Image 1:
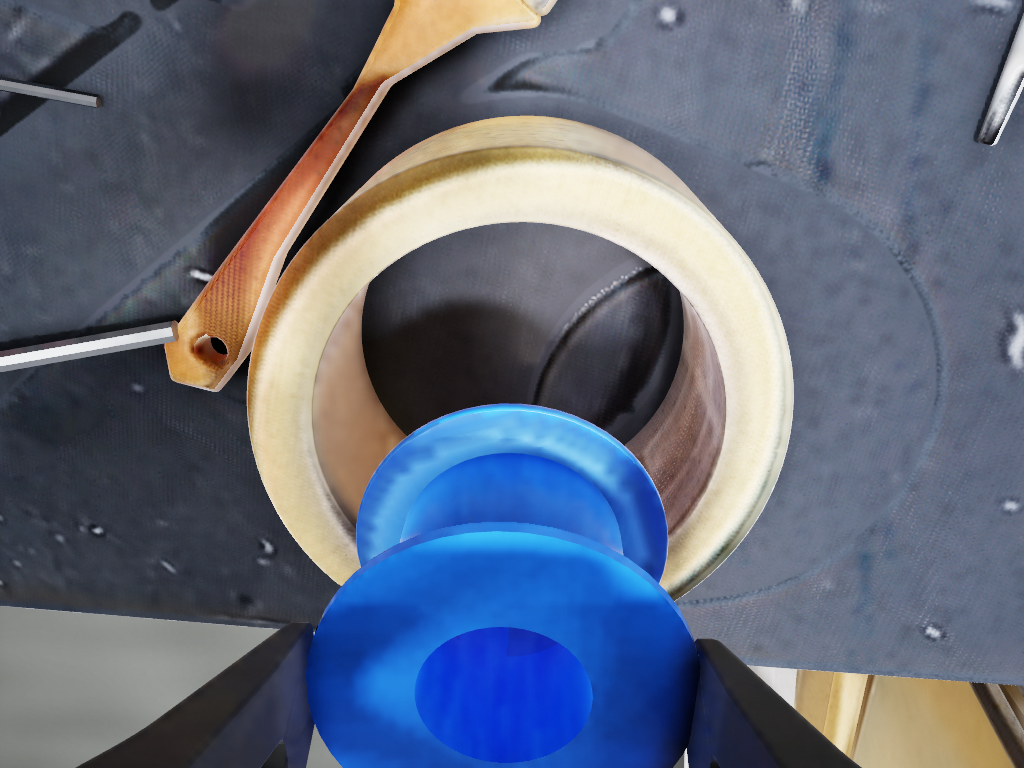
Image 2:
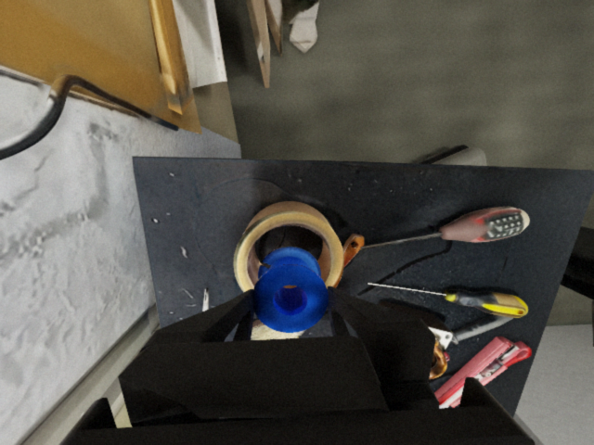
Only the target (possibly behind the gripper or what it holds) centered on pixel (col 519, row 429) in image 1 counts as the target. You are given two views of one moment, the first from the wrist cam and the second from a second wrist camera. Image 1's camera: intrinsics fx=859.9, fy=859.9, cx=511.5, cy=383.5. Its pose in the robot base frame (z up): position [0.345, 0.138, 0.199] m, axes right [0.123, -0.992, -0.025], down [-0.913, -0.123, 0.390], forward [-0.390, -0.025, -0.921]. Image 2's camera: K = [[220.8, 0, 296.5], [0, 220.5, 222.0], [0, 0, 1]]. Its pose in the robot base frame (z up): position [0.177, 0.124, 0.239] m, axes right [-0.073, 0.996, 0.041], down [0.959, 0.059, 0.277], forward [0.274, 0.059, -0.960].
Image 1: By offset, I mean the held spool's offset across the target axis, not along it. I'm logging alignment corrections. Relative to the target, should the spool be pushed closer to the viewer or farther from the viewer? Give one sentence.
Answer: It should be pushed closer to the viewer.

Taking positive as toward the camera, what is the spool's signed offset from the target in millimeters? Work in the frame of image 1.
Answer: -6.2 mm

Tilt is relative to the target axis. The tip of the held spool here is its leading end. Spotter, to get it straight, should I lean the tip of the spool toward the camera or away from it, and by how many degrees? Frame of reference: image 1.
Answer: Away from the camera, 1.5°
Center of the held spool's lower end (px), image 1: (511, 541)
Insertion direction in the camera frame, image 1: [0.02, -0.39, 0.92]
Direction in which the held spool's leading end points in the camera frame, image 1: [0.03, -0.41, 0.91]
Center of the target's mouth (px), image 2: (289, 265)
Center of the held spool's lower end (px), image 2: (289, 275)
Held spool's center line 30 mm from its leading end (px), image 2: (290, 297)
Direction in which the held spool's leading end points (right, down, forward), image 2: [-0.04, -0.25, 0.97]
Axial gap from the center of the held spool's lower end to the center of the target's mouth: 29.0 mm
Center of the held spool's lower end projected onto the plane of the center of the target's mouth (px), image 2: (289, 259)
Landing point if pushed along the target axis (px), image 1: (515, 458)
